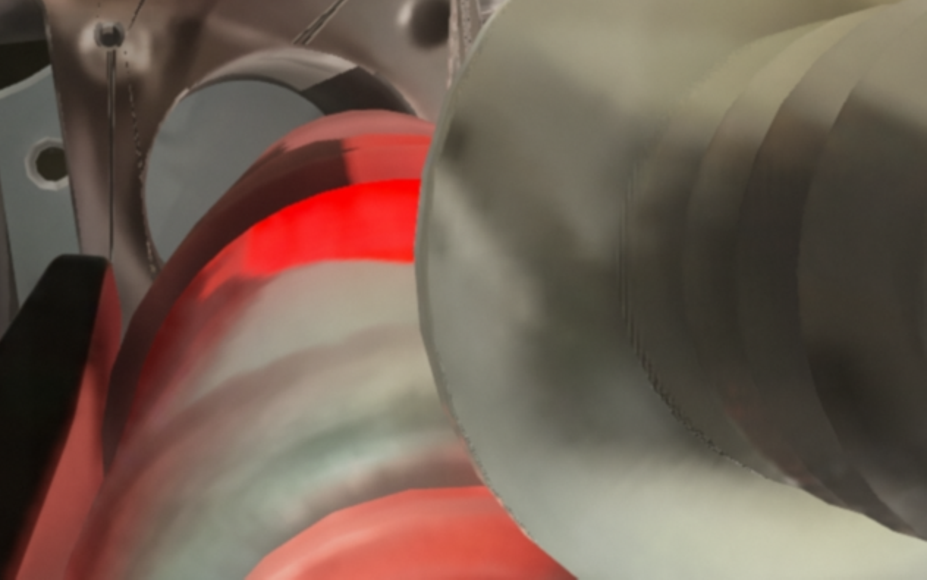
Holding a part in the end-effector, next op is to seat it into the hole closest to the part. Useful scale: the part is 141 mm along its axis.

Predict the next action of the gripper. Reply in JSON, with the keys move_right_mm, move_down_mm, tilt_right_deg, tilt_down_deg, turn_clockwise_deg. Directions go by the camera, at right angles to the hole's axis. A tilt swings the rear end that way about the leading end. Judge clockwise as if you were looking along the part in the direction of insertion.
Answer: {"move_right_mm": -9.1, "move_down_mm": -9.9, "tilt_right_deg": 10, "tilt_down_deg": -5, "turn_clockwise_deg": 0}
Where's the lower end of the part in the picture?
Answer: (369, 262)
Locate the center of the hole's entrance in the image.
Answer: (293, 195)
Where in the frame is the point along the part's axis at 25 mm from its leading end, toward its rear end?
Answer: (375, 291)
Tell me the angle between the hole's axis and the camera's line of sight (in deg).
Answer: 8.2°
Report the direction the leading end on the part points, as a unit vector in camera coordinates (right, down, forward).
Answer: [-0.03, -0.12, 0.99]
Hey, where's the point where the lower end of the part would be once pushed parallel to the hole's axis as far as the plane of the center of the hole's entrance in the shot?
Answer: (348, 255)
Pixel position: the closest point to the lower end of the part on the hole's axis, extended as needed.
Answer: (310, 197)
